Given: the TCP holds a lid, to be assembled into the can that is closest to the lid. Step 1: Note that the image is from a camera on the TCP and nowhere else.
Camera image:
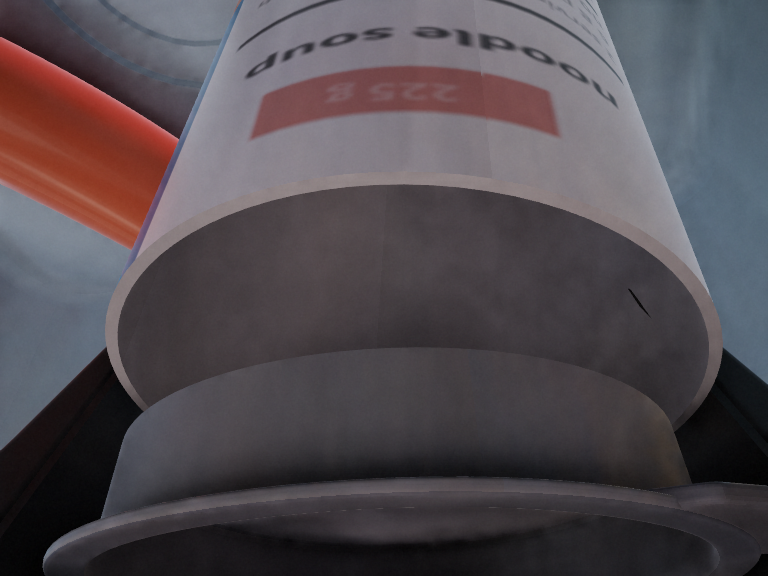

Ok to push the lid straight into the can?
No. Swing the lid's tail end 4° left and 4° closer to the camera, pivoting on its leading end. Move the lid 1 mm right and 9 mm closer to the camera. Then slide it straight in.
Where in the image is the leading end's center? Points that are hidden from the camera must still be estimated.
x=397, y=477
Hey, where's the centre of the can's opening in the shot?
x=405, y=398
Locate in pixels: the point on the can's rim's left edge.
x=131, y=388
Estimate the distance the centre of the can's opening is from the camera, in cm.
6.5 cm
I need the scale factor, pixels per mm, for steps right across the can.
9.3
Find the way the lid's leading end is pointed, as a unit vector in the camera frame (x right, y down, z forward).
[-0.02, -0.81, 0.59]
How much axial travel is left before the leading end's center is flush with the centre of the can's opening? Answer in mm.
5 mm
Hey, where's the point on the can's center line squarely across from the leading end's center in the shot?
x=404, y=443
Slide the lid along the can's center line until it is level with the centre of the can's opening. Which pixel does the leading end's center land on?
x=398, y=435
